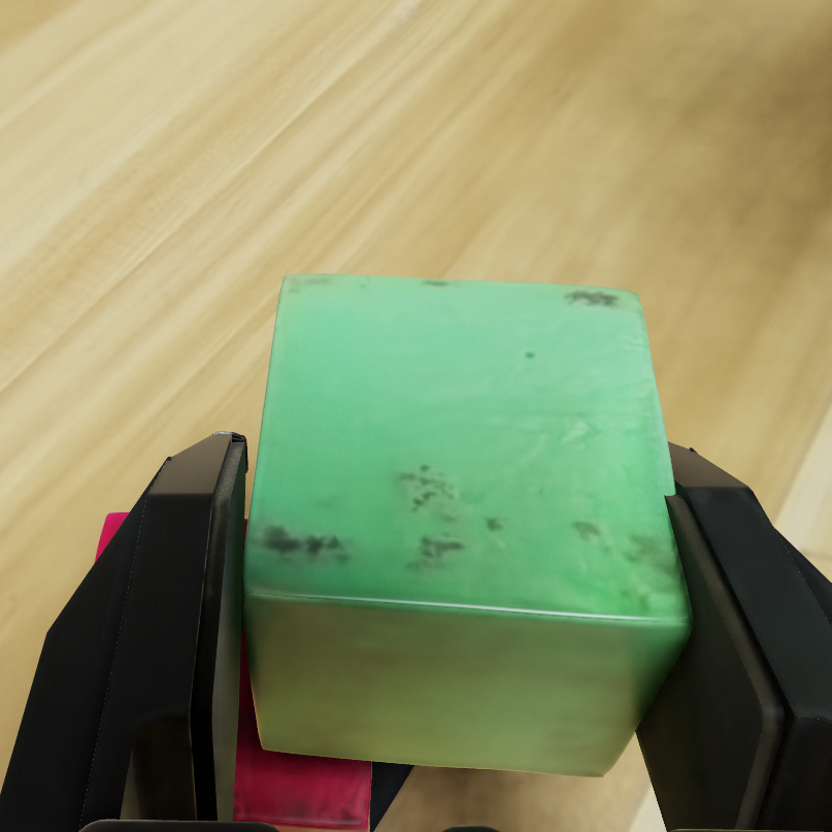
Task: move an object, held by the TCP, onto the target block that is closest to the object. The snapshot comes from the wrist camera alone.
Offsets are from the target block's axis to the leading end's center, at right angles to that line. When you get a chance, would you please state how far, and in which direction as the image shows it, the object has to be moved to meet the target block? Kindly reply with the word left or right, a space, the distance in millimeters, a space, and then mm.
left 26.4 mm
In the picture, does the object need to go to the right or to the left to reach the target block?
It needs to go to the left.
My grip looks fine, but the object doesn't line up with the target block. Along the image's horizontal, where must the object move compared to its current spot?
To the left of it.
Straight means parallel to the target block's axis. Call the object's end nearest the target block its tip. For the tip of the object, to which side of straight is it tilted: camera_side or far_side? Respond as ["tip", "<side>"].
["tip", "camera_side"]
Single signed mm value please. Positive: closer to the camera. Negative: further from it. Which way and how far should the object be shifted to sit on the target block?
4.8
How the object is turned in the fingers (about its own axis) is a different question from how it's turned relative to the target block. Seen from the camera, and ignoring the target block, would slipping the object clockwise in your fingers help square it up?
No
